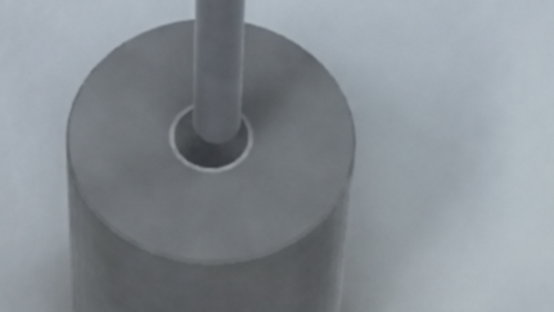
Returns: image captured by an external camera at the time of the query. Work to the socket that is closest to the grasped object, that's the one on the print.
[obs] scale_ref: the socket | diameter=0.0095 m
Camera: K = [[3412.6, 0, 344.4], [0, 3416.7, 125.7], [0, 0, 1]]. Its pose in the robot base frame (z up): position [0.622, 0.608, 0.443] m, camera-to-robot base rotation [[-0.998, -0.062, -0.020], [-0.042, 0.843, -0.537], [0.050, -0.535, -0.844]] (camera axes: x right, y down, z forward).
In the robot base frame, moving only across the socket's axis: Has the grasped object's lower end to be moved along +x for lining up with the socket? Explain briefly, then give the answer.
Move right ≈ -0.6 mm, along [-1.00, -0.03, 0.00]
Move to the far side ≈ 1.4 mm, along [0.03, -1.00, 0.00]
x: -0.6 × -1.0 + 1.4 × 0.03 = 0.6 mm
Final answer: yes
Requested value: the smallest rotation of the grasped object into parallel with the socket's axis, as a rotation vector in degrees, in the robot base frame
[-1, 0, 0]
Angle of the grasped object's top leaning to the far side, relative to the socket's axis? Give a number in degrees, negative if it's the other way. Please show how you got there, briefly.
If it were straight, the grasped object would be seen about 32° from end-on
It's seen about 33° from end-on
Its top leans 33 - 32 = 1° to the far side, so its leading end points to the near side
Final answer: 1
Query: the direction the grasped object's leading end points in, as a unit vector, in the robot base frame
[0.00, 0.01, -1.00]
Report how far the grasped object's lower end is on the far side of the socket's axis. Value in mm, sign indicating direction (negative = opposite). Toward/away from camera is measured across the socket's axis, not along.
-1.4
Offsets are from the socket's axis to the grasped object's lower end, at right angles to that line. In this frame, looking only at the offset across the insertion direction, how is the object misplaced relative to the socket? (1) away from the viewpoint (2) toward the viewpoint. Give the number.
2
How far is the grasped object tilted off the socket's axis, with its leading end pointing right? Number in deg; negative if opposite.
0
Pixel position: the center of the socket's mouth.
[211, 136]
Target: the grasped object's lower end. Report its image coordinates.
[216, 128]
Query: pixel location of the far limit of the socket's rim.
[212, 104]
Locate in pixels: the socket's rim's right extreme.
[248, 137]
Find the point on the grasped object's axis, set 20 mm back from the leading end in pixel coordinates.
[219, 39]
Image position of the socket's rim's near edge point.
[210, 168]
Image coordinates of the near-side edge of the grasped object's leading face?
[215, 148]
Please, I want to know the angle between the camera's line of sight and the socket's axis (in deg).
32°
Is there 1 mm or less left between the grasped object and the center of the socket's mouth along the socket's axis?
no
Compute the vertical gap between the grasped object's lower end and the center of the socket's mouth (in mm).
4.1 mm
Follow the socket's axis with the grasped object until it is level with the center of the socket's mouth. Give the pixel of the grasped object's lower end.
[216, 146]
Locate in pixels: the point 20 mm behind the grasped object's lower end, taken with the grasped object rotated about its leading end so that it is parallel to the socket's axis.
[219, 41]
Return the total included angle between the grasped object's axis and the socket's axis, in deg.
1°
